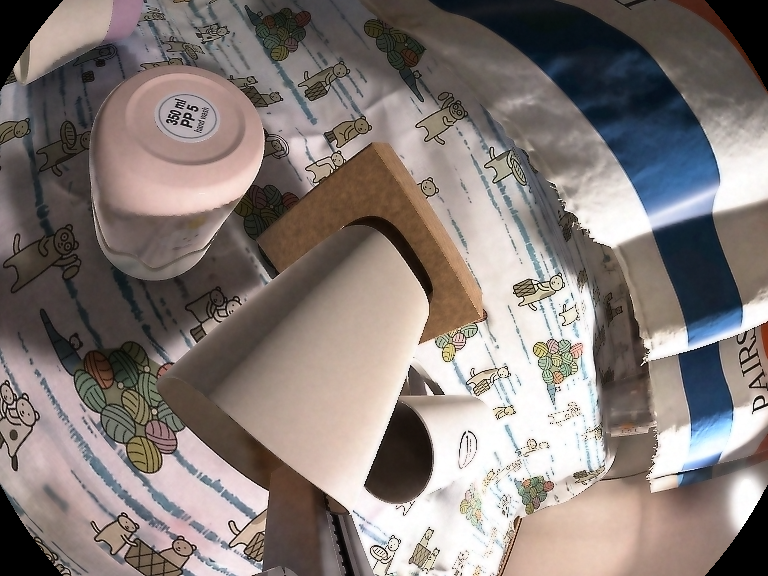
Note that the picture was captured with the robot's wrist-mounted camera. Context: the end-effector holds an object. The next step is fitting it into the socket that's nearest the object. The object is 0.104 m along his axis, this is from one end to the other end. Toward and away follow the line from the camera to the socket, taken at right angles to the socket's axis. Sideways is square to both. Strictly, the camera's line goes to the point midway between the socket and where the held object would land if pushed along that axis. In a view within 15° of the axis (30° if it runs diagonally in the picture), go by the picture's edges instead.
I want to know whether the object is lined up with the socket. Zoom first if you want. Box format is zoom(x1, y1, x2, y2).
zoom(140, 140, 530, 530)
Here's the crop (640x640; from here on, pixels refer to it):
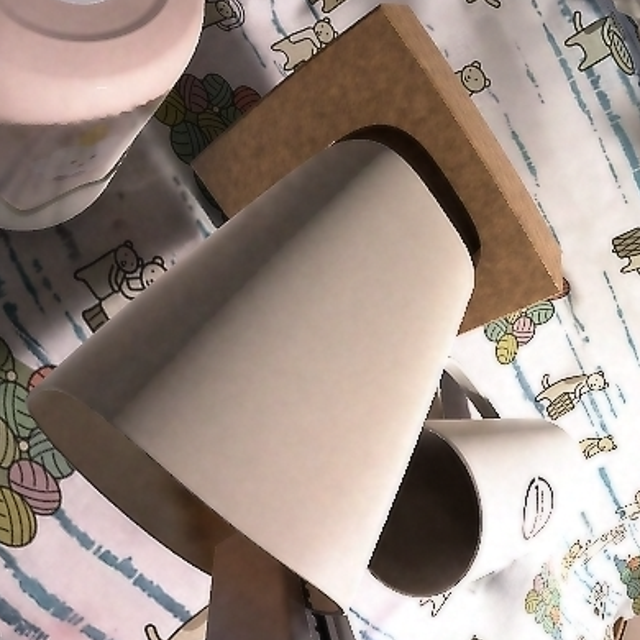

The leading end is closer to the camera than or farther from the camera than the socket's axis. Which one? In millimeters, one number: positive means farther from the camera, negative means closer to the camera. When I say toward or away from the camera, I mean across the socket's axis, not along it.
-3.9

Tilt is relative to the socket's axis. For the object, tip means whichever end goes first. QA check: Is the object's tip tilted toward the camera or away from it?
The tip is tilted 8° toward the camera.

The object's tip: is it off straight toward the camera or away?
Toward, by 8°.

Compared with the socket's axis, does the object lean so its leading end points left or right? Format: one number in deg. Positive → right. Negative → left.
1
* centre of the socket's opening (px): (373, 230)
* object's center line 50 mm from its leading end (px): (285, 346)
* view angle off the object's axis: 41 degrees
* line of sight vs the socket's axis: 31 degrees
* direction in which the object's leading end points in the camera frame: [0.34, -0.52, 0.79]
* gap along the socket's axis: 17.9 mm
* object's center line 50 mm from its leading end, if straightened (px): (297, 334)
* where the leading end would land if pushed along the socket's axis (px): (379, 222)
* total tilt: 8 degrees
